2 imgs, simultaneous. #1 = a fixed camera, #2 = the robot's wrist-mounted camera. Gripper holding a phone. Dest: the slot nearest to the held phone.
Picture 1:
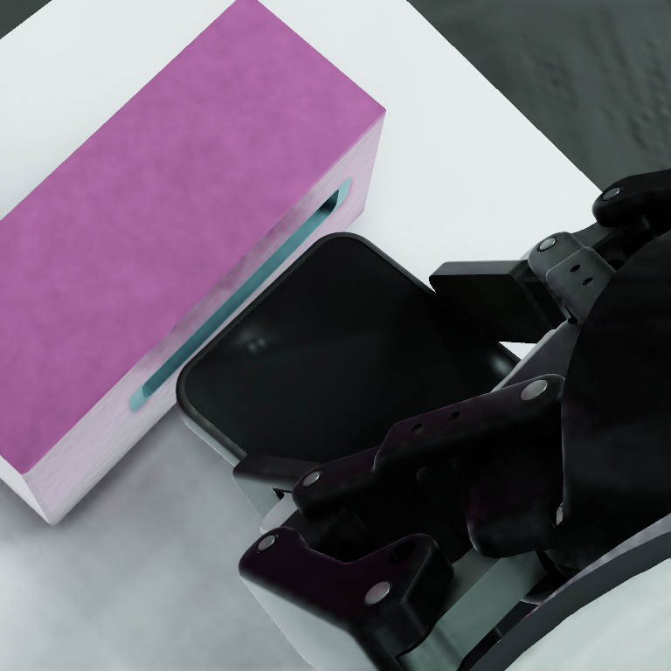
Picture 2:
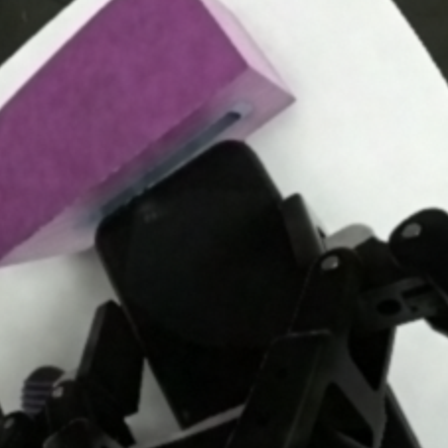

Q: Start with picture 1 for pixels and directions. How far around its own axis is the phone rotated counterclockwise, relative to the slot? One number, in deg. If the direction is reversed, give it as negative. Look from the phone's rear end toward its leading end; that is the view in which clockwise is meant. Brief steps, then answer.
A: Across its leading end, its midline runs from x=172, y=383 to x=326, y=237
Matched to the slot, that would run from x=173, y=389 to x=326, y=230
So it's rolled about 7° clockwise
Final answer: -7
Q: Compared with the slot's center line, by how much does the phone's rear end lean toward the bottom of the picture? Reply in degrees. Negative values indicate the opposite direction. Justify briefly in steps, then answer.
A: Leading end at x=251, y=308
30 mm back along its center line: x=340, y=381
If it were straight, that would be at x=339, y=386
The difference has a component of 4.8 px toward the top of the picture
At about 4.01 px/mm, that's 4.8 / 4.01 = 1.2 mm
Its rear end leans asin(1.2 / 30) = 2° that way, so its leading end points toward the bottom of the picture
Final answer: -2
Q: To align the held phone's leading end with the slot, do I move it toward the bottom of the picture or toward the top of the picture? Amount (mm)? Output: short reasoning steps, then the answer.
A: Leading end at x=251, y=308, slot at x=242, y=293
Gap along the axis ≈ 3.9 mm
Pushed straight in, it lands at x=240, y=298
Its miss has a component of 4.6 px toward the bottom of the picture
Scale that way ≈ 3.95 px/mm
Offset = 4.6 / 3.95 = 1.2 mm
Final answer: Up, 1.2 mm
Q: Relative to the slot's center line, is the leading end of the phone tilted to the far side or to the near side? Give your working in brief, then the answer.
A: If it were straight, the phone would be seen about 78° from end-on
It's seen about 72° from end-on
Its rear end leans 78 - 72 = 6° to the near side, so its leading end points to the far side
Final answer: Far side
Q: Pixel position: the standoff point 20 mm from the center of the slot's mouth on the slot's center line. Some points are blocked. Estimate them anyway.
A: x=301, y=345
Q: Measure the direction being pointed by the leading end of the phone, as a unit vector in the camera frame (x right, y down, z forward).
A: [-0.75, -0.61, 0.26]
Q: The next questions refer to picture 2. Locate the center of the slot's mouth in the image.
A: x=157, y=172
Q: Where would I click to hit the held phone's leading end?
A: x=163, y=183
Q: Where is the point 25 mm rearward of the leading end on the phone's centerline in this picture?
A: x=194, y=244
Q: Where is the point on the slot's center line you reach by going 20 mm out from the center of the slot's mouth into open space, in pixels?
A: x=185, y=221
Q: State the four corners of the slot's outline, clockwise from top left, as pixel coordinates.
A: x=78, y=223, x=230, y=110, x=244, y=115, x=100, y=220
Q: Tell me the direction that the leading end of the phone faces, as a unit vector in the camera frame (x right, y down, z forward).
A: [-0.42, -0.79, 0.44]
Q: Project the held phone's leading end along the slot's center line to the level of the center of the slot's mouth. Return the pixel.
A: x=157, y=173
